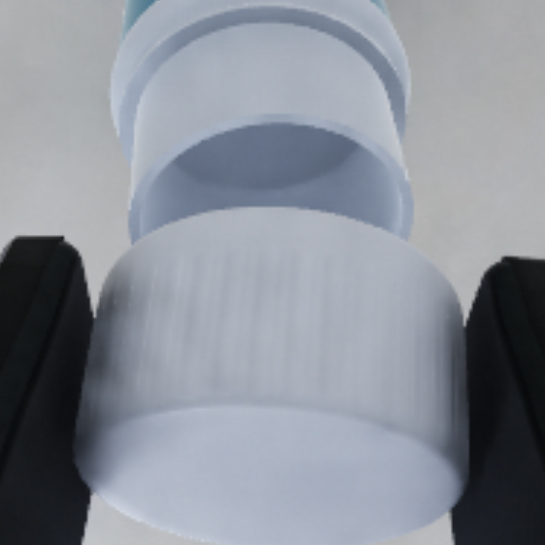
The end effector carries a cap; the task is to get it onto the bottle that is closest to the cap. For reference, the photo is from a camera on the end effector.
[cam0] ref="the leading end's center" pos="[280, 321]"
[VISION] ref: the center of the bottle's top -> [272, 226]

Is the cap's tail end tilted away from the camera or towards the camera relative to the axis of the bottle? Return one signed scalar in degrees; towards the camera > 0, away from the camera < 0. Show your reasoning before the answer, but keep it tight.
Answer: If it were straight, the cap would be seen about 51° from end-on
It's seen about 57° from end-on
Its tail end leans 57 - 51 = 6° away from the camera, so its leading end points towards the camera
Answer: -6
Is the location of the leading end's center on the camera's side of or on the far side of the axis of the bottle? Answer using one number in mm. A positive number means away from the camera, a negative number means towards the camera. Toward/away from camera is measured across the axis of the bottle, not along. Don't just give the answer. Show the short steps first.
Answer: Leading end at [280, 321], bottle at [272, 226]
Gap along the axis ≈ 12.8 mm
Pushed straight on, it lands at [272, 229]
Its miss has a component of 2.5 px away from the camera
Scale that way ≈ 6.55 px/mm
Offset = 2.5 / 6.55 = 0.4 mm
Answer: 0.4
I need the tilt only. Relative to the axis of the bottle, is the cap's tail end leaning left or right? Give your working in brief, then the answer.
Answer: Leading end at [280, 321]
10 mm back along its center line: [274, 411]
If it were straight, that would be at [288, 405]
The difference has a component of 14.8 px left
At about 10.82 px/mm, that's 14.8 / 10.82 = 1.4 mm
Its tail end leans asin(1.4 / 10) = 8° that way, so its leading end points right
Answer: left
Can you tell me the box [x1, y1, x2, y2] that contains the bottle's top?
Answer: [128, 113, 413, 317]
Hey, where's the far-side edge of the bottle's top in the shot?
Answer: [280, 317]
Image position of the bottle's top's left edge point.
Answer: [129, 240]
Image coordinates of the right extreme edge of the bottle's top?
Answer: [414, 214]
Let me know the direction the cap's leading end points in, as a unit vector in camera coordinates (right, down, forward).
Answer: [0.04, -0.84, 0.54]
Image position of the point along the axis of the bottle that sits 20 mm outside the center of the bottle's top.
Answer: [286, 378]
